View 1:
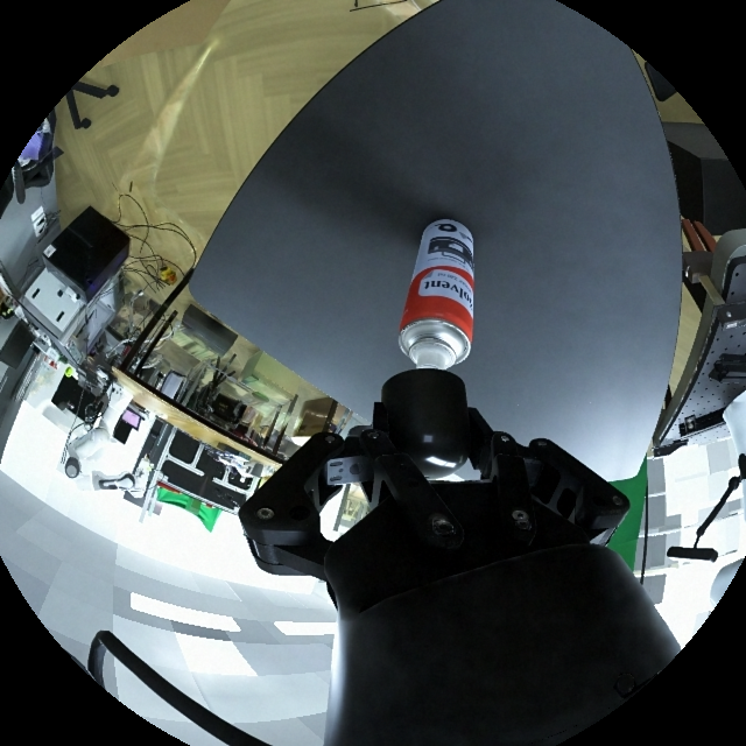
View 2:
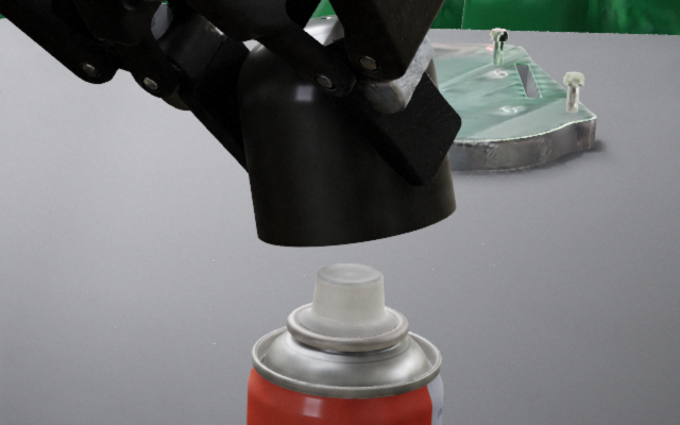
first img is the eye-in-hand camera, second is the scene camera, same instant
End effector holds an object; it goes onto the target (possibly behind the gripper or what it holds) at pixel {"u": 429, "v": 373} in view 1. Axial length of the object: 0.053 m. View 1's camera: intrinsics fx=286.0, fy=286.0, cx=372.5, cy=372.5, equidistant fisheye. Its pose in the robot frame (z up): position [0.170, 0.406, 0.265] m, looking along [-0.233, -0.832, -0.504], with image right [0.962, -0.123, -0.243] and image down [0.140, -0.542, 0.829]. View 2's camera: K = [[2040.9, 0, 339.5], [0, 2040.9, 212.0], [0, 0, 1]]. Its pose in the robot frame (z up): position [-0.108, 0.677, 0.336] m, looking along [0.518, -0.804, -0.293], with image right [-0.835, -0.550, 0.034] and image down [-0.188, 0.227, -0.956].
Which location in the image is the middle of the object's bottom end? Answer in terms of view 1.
[423, 392]
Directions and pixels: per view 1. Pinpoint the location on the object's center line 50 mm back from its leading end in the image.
[426, 471]
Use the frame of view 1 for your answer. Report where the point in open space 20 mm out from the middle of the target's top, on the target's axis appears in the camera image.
[424, 400]
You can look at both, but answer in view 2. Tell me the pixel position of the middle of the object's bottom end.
[356, 220]
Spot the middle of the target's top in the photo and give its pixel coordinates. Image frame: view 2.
[349, 272]
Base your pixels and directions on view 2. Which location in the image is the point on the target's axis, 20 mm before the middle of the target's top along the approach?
[352, 199]
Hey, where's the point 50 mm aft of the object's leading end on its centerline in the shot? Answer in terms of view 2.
[328, 30]
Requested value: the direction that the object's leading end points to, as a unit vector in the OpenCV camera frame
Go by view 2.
[0.15, 0.97, 0.20]
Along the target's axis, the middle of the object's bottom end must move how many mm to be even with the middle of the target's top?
14.6 mm
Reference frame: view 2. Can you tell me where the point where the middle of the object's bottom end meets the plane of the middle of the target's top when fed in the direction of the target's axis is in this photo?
[354, 274]
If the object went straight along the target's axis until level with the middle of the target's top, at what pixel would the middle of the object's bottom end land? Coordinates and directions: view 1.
[427, 372]
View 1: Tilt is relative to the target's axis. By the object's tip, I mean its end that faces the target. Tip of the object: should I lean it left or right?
Right.
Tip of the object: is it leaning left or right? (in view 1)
Left.
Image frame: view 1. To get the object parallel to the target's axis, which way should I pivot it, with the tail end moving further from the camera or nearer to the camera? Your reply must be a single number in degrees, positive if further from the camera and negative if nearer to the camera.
2
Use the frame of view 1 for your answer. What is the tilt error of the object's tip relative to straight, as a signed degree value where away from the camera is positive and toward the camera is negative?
+2°
